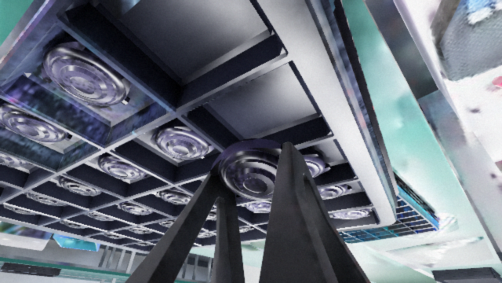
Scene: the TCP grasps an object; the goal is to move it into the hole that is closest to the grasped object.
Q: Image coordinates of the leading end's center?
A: (258, 165)

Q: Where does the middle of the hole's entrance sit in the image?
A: (260, 126)

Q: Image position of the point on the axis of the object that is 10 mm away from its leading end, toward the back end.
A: (256, 180)

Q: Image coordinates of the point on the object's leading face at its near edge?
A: (260, 136)

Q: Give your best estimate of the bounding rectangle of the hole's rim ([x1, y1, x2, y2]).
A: [180, 60, 334, 164]

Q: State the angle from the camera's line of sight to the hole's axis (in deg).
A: 50

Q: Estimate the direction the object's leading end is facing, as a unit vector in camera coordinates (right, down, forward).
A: [0.16, -0.68, 0.72]

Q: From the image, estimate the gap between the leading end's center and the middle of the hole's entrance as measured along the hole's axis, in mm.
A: 26.1

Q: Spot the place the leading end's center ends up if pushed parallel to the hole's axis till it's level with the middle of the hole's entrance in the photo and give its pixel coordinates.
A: (259, 126)

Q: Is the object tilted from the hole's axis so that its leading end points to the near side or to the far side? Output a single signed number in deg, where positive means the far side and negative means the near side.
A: 10

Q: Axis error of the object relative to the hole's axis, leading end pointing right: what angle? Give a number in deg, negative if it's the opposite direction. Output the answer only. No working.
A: 7

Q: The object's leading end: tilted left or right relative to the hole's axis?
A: Right
